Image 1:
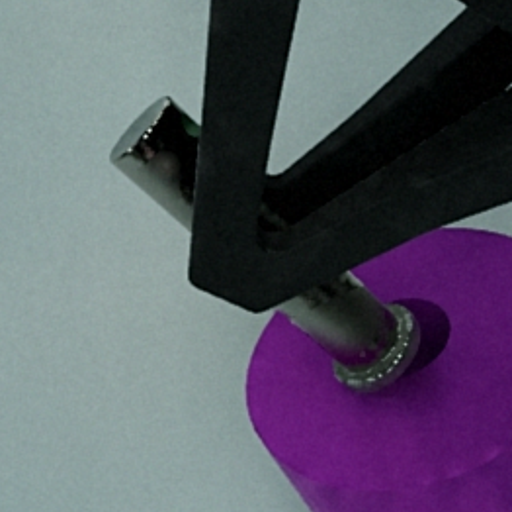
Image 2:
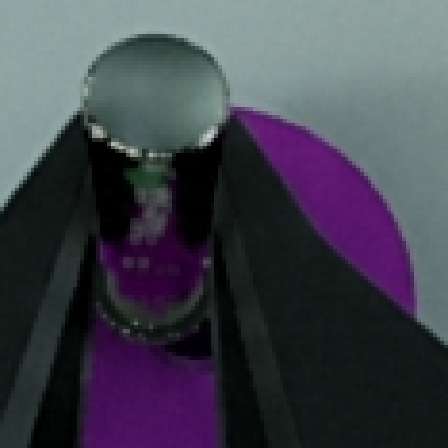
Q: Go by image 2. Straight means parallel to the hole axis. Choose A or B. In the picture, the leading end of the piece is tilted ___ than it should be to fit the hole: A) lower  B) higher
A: A
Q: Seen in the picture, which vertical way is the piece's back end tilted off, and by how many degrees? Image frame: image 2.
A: Up, 17.4°
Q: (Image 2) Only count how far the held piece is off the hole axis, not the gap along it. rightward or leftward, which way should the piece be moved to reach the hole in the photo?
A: rightward
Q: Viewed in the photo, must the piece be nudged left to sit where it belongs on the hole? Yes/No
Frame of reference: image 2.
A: No
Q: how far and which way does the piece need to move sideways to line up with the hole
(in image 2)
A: 7.8 mm right
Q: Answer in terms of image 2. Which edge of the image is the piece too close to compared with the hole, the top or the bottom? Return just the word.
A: top
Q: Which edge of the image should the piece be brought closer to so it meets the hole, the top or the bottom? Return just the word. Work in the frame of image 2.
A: bottom
